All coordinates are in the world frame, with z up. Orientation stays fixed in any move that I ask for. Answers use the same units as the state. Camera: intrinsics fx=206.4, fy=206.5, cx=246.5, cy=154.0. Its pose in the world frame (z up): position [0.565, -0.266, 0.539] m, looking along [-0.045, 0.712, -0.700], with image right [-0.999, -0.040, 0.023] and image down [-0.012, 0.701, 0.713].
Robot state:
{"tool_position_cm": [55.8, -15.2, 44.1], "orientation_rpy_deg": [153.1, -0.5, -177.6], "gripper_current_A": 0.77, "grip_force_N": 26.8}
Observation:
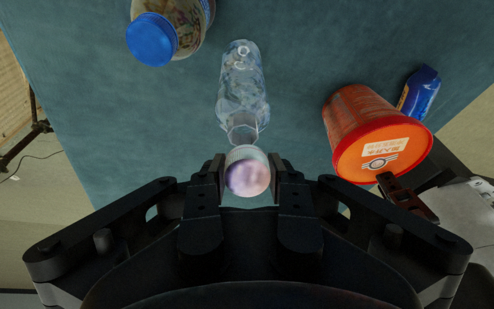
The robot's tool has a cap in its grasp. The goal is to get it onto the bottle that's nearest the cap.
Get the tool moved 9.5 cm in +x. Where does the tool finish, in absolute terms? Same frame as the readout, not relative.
[65.3, -15.2, 44.1]
